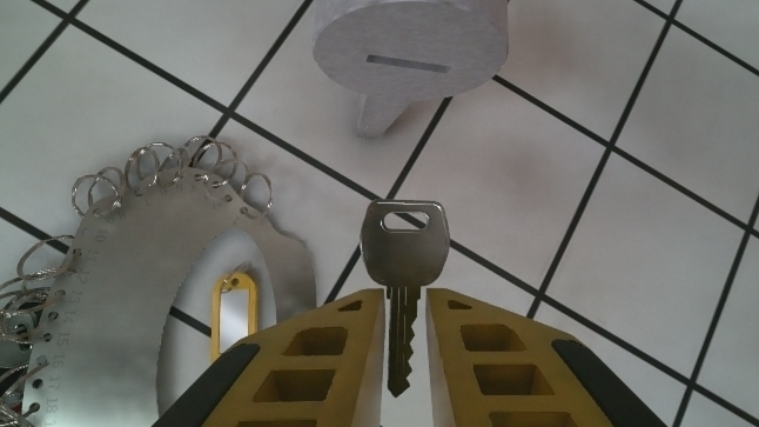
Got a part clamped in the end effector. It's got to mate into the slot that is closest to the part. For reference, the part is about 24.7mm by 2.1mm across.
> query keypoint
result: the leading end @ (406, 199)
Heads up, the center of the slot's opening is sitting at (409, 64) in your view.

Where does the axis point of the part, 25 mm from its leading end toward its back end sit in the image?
(403, 292)

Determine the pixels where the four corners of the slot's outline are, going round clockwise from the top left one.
(368, 54), (452, 66), (446, 73), (366, 61)

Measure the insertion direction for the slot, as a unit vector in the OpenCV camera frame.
[0.02, -0.99, 0.14]

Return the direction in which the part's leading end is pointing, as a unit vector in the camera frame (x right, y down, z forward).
[0.03, -1.00, 0.06]

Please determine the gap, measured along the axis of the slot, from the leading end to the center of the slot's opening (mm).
44.4

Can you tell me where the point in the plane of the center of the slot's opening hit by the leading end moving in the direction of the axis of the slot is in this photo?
(409, 49)

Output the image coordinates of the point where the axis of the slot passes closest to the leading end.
(407, 203)

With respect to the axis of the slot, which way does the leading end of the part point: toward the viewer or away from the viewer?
Toward

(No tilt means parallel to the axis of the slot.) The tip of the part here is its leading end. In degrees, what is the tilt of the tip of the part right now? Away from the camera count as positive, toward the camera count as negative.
-5°

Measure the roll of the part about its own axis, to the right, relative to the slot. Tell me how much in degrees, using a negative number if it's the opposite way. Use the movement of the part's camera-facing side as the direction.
-9

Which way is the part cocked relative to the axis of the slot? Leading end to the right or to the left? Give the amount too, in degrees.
1 degree right

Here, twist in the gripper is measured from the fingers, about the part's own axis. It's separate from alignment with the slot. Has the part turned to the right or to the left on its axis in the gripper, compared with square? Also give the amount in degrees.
6 degrees right

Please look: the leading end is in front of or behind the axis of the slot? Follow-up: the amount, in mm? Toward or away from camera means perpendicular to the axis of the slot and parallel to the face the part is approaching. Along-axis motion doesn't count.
8.9 mm in front
